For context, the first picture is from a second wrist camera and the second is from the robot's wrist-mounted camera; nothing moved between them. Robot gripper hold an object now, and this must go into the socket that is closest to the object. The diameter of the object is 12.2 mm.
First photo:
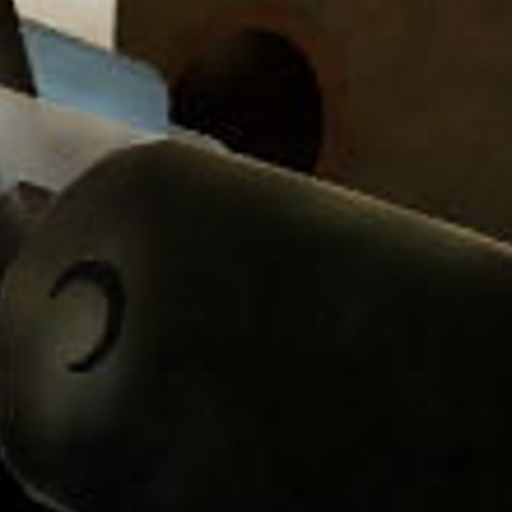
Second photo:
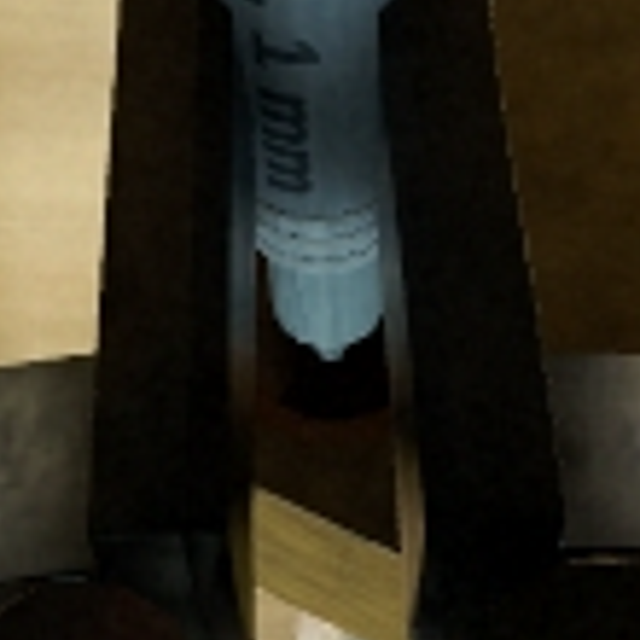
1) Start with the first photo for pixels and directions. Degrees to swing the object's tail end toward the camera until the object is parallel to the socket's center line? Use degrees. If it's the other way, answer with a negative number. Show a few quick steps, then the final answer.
Leading end at (224, 164)
10 mm back along its center line: (115, 124)
If it were straight, that would be at (119, 134)
The difference has a component of 7.3 px away from the camera
At about 10.31 px/mm, that's 7.3 / 10.31 = 0.7 mm
Its tail end leans asin(0.7 / 10) = 4° that way, so its leading end points toward the camera
Answer: 4

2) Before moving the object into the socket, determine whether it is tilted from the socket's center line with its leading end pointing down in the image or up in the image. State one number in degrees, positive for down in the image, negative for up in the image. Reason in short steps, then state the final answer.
Leading end at (224, 164)
10 mm back along its center line: (115, 124)
If it were straight, that would be at (119, 134)
The difference has a component of 9.0 px up in the image
At about 15.21 px/mm, that's 9.0 / 15.21 = 0.6 mm
Its tail end leans asin(0.6 / 10) = 3° that way, so its leading end points down in the image
Answer: 3

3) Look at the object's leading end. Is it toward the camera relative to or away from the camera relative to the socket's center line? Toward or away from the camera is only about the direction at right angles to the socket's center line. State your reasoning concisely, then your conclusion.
The first photo: leading end at (224, 164), socket at (237, 137)
The second photo: leading end at (332, 351), socket at (333, 330)
Let g be the gap along the axis, d the offset away from the first photo's camera, and s the offset downward in the first photo
s ≈ 2.0 mm
In the first photo it looks 0.3 mm out along the axis: 0.7 g + 0.71 d - 0.01 s = 0.3
In the second photo it looks -0.2 mm across the axis (right is positive): -0.65 d - 0.76 s = -0.2
Solving: g = 2.5 mm, d = -2.0 mm
Answer: toward

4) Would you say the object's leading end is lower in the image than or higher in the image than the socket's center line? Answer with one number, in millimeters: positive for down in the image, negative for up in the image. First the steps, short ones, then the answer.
Leading end at (224, 164), socket at (237, 137)
Gap along the axis ≈ 2.6 mm
Pushed straight in, it lands at (249, 171)
Its miss has a component of 29.3 px down in the image
Scale that way ≈ 14.42 px/mm
Offset = 29.3 / 14.42 = 2.0 mm
Answer: 2.0

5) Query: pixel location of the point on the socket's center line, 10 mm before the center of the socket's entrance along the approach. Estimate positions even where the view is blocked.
(135, 107)

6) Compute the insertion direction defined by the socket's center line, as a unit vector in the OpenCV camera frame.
[0.77, 0.24, 0.59]

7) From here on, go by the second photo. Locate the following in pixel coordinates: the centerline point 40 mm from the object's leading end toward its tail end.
(314, 60)

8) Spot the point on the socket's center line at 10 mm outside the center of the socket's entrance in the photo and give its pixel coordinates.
(330, 281)

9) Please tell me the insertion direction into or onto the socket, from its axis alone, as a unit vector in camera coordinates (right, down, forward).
[0.07, 0.55, 0.83]

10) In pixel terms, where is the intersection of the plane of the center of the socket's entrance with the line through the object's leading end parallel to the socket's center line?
(332, 363)
